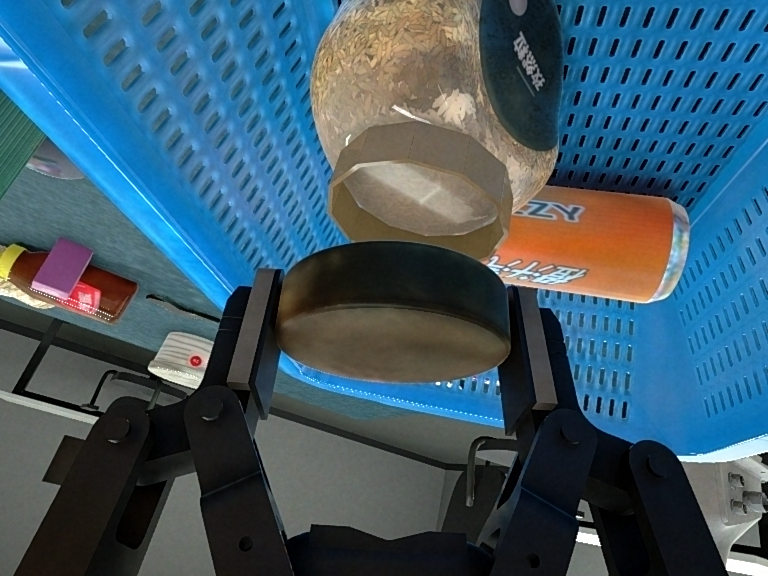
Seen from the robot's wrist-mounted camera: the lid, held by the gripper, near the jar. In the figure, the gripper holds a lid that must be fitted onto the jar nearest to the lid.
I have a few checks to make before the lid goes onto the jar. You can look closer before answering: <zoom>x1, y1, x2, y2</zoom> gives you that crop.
<zoom>150, 60, 560, 470</zoom>
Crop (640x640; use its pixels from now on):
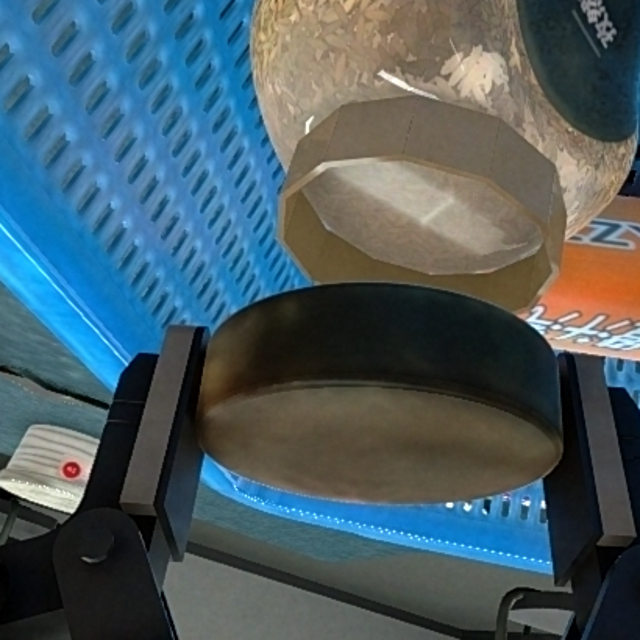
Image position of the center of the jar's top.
(412, 254)
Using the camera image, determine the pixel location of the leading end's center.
(381, 370)
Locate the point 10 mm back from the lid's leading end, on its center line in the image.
(378, 419)
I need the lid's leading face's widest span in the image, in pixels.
350
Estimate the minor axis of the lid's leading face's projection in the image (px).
153
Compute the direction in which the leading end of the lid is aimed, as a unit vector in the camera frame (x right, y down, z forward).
[0.06, -0.89, 0.44]
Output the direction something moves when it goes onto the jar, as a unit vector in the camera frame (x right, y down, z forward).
[0.22, -0.88, 0.43]
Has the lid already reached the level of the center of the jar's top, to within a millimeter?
no
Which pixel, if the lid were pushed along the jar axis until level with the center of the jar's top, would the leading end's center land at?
(408, 256)
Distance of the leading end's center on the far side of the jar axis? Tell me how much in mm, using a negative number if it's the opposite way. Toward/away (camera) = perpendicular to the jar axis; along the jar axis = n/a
0.7
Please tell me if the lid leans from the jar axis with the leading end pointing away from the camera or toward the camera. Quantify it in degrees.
1 deg away
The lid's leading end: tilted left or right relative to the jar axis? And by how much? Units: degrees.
10 deg left
